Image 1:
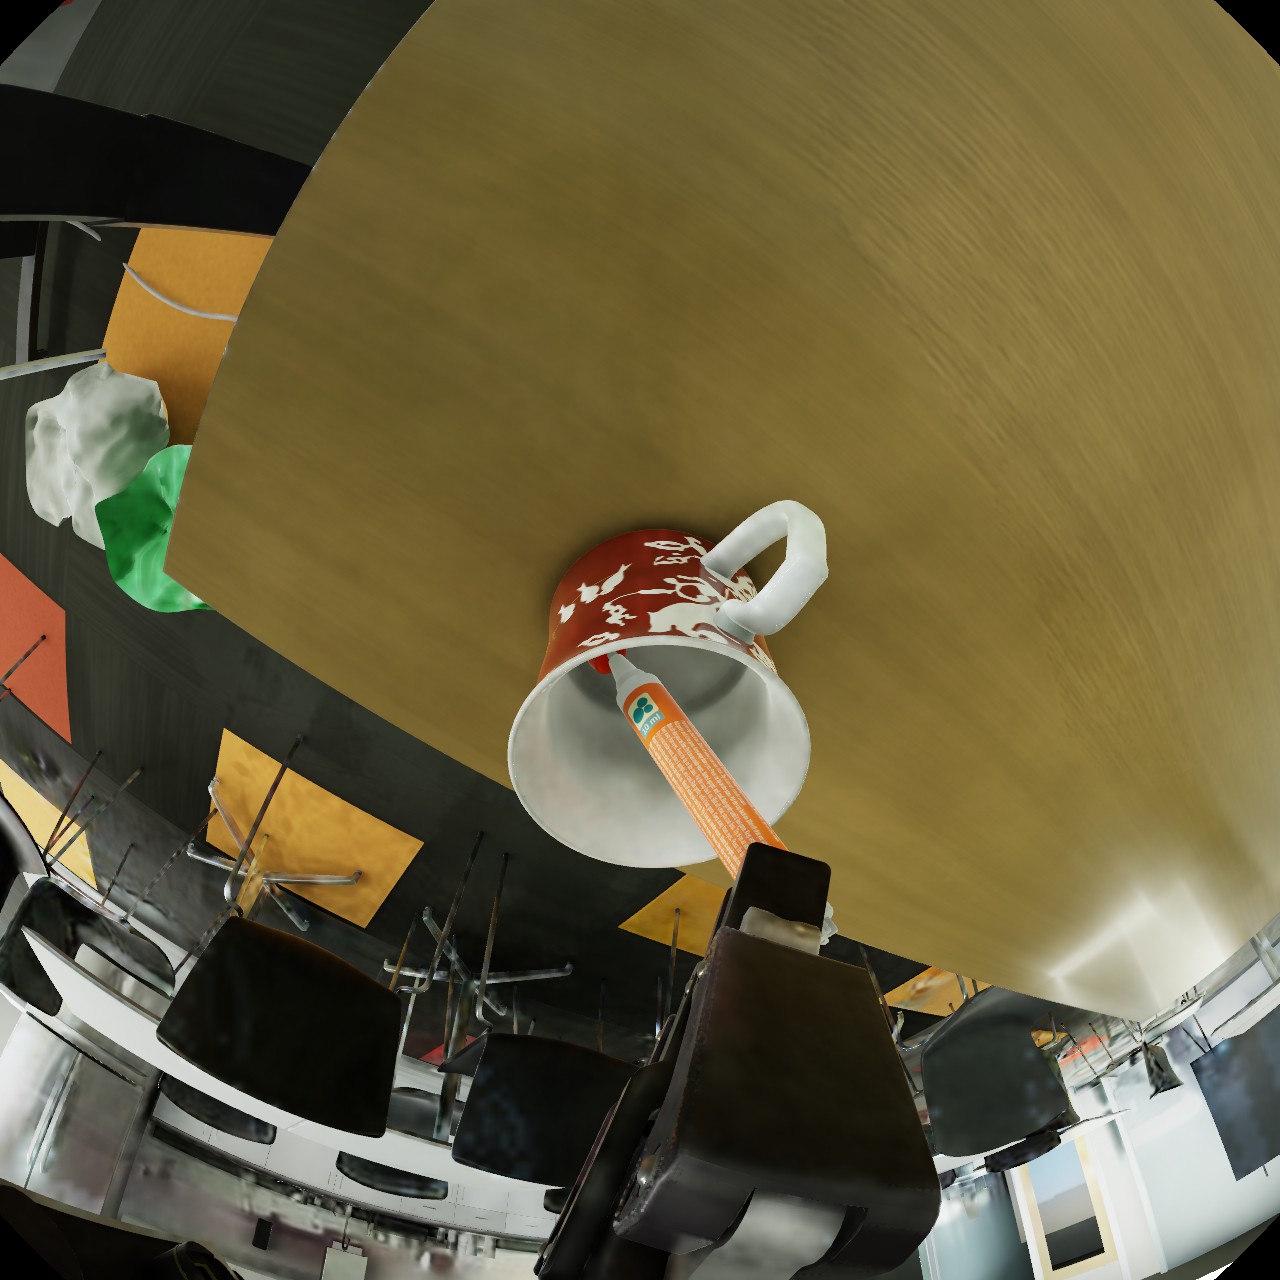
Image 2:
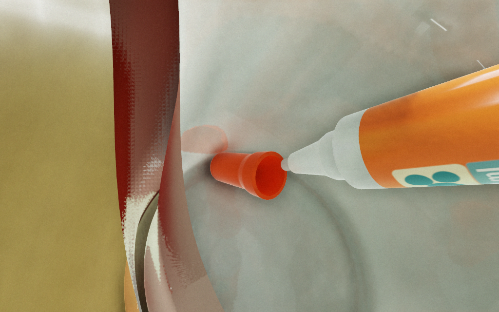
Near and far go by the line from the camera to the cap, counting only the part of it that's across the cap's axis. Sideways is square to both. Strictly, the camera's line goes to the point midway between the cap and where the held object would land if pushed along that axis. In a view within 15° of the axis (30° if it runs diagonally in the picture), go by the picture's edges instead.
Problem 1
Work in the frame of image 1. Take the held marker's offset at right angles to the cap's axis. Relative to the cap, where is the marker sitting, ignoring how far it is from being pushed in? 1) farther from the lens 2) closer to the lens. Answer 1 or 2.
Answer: 2
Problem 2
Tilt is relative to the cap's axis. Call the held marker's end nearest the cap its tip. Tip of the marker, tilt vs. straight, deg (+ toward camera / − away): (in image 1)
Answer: -9°
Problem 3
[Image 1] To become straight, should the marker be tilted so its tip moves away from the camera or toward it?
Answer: It should be tilted so its tip moves toward the camera.
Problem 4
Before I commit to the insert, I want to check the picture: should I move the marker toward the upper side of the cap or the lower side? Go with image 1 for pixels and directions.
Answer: Move it toward the lower side in the picture.
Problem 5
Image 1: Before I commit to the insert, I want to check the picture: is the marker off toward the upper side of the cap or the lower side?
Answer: It's off toward the upper side in the picture.
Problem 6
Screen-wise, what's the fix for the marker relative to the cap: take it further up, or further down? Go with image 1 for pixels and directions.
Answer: Take it further down on the screen.
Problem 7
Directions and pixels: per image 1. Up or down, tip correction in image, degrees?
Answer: Down 12°
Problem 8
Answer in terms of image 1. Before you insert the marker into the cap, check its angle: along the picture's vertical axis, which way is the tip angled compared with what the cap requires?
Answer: Up
